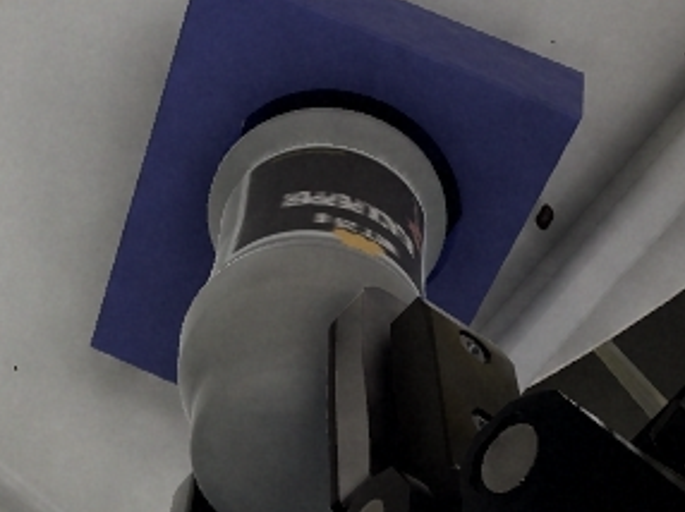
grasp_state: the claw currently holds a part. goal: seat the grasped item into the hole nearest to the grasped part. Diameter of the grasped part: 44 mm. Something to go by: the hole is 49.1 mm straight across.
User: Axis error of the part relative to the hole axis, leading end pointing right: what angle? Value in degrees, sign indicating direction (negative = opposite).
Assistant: -8

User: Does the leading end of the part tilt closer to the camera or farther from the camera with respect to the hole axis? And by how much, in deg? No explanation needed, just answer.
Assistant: farther, 4°

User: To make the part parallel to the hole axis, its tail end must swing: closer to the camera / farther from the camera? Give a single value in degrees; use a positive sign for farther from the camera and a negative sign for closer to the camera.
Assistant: 4

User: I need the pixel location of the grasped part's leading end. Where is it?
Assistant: (326, 214)

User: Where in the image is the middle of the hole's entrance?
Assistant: (335, 205)

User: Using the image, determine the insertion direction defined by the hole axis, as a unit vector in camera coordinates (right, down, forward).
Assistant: [0.26, -0.45, 0.85]

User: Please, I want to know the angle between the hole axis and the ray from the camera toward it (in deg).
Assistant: 31°

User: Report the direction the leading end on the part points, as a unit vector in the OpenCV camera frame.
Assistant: [0.10, -0.45, 0.89]

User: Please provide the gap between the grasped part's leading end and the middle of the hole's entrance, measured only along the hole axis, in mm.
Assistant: 10 mm

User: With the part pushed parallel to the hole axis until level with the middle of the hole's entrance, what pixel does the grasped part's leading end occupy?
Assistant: (337, 190)

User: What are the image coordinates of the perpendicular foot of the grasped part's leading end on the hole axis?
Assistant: (324, 229)

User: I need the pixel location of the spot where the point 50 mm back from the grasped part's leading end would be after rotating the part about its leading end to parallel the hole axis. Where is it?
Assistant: (251, 377)

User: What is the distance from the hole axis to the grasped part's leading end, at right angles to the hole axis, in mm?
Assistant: 3 mm
